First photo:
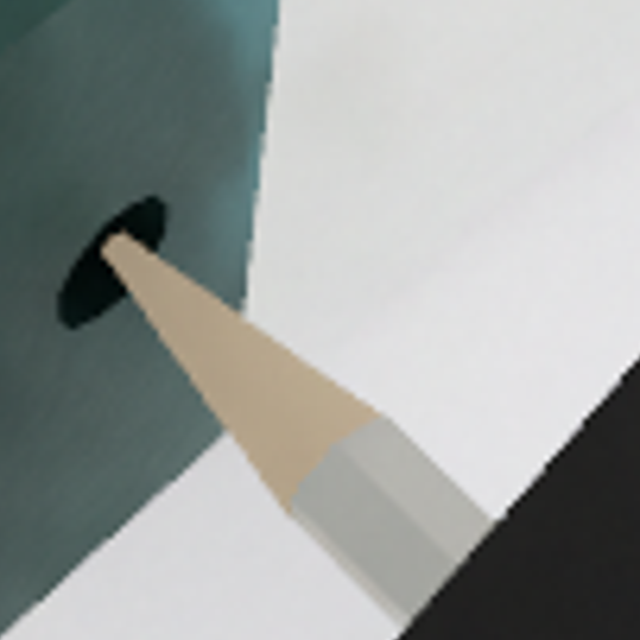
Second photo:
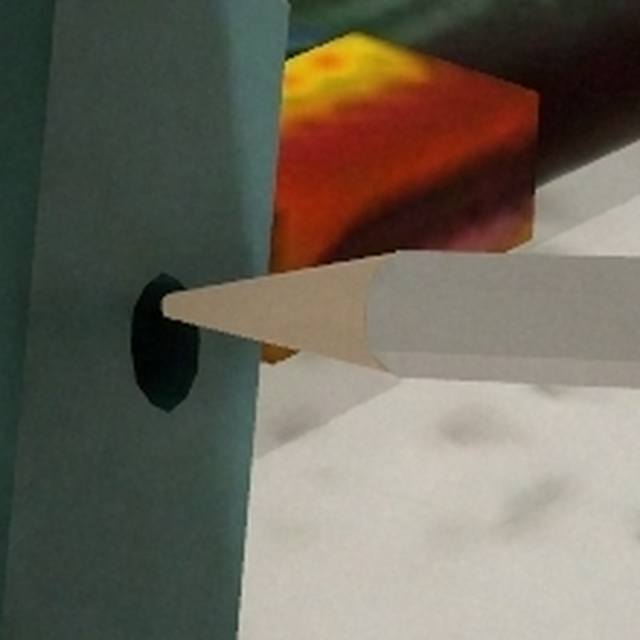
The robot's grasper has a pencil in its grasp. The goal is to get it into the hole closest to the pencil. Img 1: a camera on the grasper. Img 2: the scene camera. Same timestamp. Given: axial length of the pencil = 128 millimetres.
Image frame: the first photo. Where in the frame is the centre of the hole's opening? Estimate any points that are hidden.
[113, 262]
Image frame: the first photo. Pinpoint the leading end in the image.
[113, 243]
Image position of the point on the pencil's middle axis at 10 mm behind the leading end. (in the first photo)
[274, 403]
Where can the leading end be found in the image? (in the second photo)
[169, 305]
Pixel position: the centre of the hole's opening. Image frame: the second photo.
[165, 342]
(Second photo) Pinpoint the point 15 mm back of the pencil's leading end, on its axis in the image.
[414, 314]
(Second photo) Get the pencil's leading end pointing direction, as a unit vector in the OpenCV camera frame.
[-0.83, -0.08, 0.55]
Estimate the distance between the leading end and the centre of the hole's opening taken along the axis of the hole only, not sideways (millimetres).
0.2
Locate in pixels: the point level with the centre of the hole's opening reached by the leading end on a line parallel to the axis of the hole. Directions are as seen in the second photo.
[166, 306]
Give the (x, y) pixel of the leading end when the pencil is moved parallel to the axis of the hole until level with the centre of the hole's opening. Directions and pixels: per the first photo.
[110, 241]
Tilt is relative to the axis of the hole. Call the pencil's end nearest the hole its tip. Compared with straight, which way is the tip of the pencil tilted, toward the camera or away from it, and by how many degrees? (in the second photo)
Away from the camera, 7°
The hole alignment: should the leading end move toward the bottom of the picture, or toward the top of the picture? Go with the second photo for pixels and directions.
down
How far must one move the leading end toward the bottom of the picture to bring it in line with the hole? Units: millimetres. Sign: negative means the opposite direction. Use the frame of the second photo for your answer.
1.8
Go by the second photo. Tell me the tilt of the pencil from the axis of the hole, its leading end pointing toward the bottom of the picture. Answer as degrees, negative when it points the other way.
-2
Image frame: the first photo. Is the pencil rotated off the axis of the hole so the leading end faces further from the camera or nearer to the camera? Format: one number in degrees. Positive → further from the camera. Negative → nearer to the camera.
0
